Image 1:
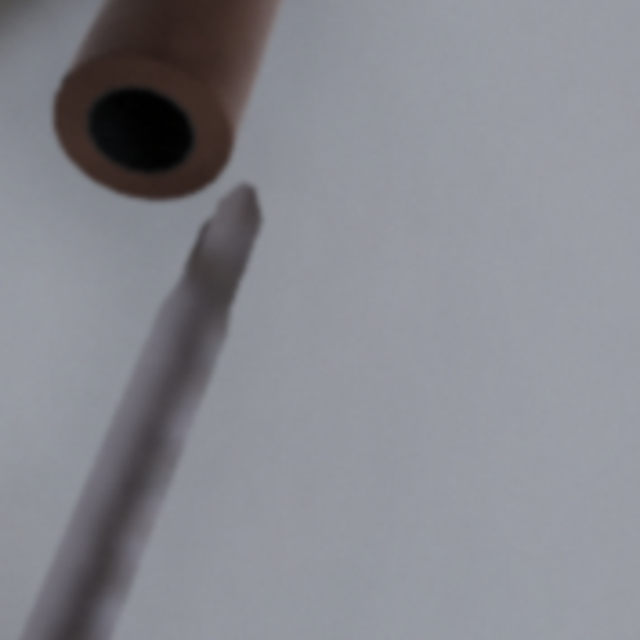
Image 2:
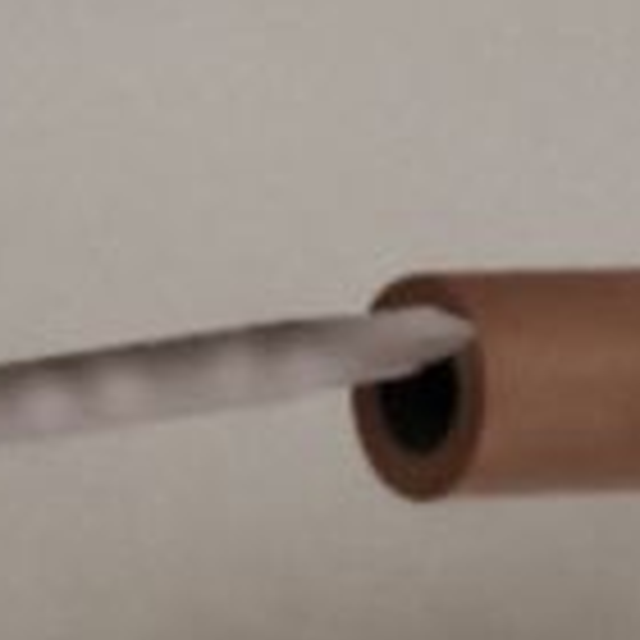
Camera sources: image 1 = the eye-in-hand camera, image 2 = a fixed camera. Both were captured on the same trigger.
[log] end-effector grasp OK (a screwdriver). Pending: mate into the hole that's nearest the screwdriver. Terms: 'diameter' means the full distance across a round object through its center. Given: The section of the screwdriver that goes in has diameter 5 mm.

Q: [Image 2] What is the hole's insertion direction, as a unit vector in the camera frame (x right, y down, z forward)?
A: [0.81, -0.03, 0.59]
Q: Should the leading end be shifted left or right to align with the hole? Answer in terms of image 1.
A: Left
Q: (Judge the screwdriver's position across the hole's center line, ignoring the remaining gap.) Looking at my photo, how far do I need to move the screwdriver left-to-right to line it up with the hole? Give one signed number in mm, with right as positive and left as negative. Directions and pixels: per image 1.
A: -8.9 mm
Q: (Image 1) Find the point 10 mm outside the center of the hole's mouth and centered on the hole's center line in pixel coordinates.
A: [106, 213]
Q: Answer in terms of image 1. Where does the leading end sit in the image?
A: [247, 186]
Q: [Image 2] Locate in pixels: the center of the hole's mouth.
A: [417, 388]
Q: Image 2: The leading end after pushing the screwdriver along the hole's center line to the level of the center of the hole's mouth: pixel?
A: [497, 331]
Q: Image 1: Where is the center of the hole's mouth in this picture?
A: [140, 131]
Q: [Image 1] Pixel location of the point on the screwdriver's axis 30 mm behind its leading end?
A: [118, 506]
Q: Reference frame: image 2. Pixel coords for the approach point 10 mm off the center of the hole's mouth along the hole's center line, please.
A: [287, 392]
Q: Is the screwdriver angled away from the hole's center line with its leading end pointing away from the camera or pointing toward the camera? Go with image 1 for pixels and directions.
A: Toward
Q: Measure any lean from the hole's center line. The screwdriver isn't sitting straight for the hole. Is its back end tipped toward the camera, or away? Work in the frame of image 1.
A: Away
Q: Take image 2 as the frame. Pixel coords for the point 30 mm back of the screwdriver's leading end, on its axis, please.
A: [70, 396]
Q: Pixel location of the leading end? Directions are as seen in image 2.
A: [470, 332]
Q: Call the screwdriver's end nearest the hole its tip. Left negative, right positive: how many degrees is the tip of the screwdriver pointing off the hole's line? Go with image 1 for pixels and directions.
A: 3°
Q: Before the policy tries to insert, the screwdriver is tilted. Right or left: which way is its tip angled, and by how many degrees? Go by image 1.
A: Right, 3 degrees
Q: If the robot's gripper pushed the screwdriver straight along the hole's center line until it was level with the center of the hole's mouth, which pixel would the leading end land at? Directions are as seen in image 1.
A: [252, 170]
